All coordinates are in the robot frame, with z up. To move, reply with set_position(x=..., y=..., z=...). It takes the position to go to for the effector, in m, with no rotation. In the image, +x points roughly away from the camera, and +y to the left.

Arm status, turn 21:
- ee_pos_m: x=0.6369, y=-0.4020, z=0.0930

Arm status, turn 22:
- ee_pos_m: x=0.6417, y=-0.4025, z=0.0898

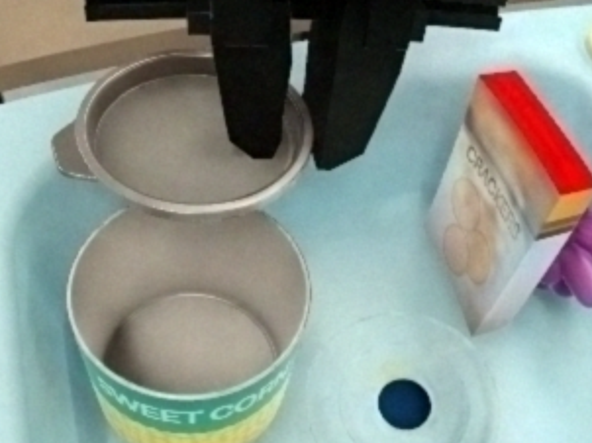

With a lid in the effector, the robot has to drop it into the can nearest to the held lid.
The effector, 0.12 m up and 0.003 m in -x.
set_position(x=0.6387, y=-0.4025, z=0.2098)
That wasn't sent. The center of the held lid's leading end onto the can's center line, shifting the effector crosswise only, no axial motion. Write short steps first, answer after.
Now at x=0.6417, y=-0.4025, z=0.0898
Move by x=-0.0370, y=0.0080, z=0.0000
x: 0.6417 - 0.0370 = 0.6047
y: -0.4025 + 0.0080 = -0.3945
z: 0.0898 + 0.0000 = 0.0898
Final answer: set_position(x=0.6047, y=-0.3945, z=0.0898)
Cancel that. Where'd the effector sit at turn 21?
x=0.6369, y=-0.4020, z=0.0930
